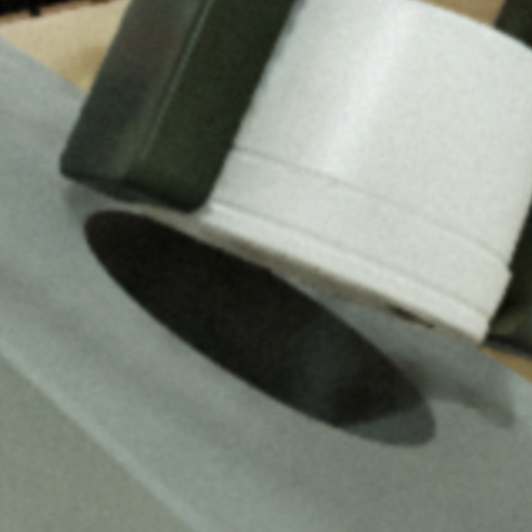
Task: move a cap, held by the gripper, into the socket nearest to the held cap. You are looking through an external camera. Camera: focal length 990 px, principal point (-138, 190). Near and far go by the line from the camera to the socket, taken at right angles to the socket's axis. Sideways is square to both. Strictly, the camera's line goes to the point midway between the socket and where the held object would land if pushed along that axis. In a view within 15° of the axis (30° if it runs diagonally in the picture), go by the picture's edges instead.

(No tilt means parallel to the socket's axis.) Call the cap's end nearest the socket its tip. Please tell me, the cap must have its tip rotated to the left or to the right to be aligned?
To the left.
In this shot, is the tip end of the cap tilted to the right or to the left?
It's tilted to the right.
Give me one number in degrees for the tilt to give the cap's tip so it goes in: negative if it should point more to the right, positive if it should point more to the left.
+10°
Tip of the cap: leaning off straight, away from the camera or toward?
Toward
